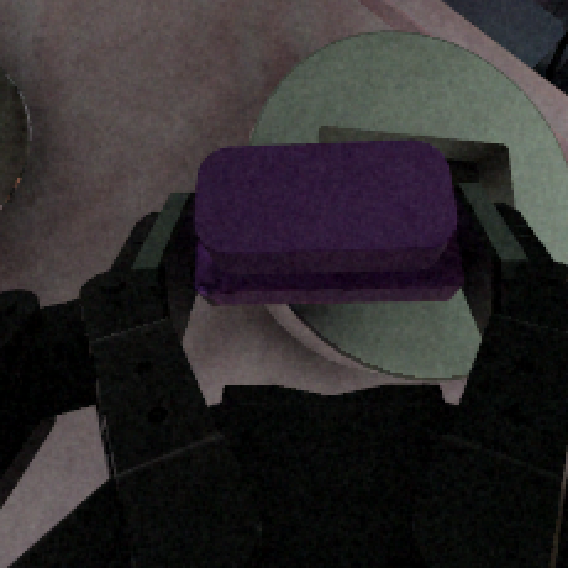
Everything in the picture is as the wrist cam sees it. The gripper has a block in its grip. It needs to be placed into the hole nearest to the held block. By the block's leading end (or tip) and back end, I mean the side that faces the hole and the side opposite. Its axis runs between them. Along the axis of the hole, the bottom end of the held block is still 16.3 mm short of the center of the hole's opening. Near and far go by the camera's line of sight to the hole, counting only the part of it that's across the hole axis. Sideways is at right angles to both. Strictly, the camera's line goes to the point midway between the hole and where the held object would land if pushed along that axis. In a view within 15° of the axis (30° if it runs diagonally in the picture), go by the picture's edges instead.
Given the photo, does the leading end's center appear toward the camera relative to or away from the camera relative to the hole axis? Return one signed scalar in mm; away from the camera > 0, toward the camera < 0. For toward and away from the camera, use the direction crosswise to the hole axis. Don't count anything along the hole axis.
-39.5
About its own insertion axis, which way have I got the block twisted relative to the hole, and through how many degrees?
Counterclockwise, through 3.1 degrees.
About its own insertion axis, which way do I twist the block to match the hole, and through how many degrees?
Clockwise, through 3.1 degrees.
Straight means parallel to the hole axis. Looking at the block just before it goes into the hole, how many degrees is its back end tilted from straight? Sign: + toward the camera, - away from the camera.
+8.5°
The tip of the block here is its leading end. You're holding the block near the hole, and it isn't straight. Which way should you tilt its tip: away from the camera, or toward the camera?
toward
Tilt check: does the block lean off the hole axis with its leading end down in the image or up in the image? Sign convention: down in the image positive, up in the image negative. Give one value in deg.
13.2
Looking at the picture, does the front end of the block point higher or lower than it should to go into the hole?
lower
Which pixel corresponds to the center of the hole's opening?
(417, 185)
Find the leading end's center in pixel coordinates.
(325, 241)
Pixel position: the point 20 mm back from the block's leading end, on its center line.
(323, 219)
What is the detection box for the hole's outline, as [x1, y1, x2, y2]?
[315, 125, 519, 247]
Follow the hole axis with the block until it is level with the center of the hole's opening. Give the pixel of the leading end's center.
(312, 248)
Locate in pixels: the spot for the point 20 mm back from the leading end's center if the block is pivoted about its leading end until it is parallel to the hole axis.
(344, 230)
